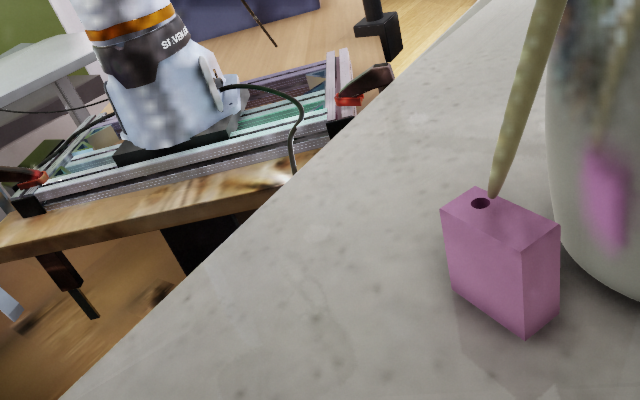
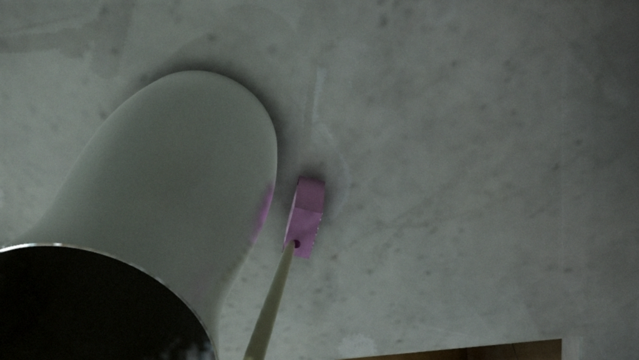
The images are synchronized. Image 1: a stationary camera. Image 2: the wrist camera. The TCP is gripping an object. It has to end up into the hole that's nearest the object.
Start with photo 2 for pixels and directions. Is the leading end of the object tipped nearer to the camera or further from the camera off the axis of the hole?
further

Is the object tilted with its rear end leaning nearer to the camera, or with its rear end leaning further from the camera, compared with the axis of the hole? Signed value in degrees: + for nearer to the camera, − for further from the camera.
17

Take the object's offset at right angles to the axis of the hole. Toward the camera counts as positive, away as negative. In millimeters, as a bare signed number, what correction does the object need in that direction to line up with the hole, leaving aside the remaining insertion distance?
-2.5

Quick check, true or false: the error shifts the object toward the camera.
True

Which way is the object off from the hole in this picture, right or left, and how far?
Left, 1.9 mm

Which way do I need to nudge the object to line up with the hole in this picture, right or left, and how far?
Right, 1.9 mm
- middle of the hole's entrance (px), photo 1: (480, 203)
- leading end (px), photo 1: (491, 197)
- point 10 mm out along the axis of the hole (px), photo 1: (477, 174)
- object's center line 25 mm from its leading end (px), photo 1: (512, 126)
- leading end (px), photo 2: (292, 241)
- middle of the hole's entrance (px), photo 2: (295, 243)
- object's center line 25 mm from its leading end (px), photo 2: (287, 256)
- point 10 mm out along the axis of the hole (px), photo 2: (293, 255)
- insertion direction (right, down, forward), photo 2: [0.05, -0.46, 0.89]
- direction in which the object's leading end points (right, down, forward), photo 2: [0.05, -0.18, 0.98]
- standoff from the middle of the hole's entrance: 1.9 mm
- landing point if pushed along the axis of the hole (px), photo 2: (292, 239)
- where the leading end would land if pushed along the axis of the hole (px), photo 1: (491, 202)

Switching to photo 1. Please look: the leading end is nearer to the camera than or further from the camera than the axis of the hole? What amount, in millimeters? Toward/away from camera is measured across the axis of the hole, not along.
0.2 mm nearer
